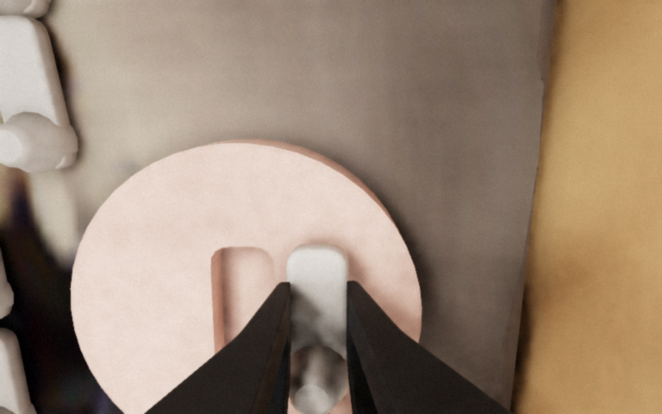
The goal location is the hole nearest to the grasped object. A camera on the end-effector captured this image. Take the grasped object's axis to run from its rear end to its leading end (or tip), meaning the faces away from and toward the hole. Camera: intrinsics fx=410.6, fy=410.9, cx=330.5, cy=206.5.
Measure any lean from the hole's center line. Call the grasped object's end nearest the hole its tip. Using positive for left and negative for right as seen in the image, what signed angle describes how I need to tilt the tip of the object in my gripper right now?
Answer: 6°
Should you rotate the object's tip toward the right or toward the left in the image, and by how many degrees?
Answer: Toward the left, 6°
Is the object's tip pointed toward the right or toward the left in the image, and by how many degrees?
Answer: Toward the right, 6°
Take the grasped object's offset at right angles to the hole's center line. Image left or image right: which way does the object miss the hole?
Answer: Image right
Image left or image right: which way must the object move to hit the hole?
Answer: Image left
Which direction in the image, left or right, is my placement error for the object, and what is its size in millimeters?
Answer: Right, 21.9 mm
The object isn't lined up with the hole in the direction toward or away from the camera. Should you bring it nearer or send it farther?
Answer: Farther
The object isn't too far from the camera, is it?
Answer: No, it isn't.
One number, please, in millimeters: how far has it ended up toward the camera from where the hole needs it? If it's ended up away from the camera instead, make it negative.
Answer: +10.3 mm
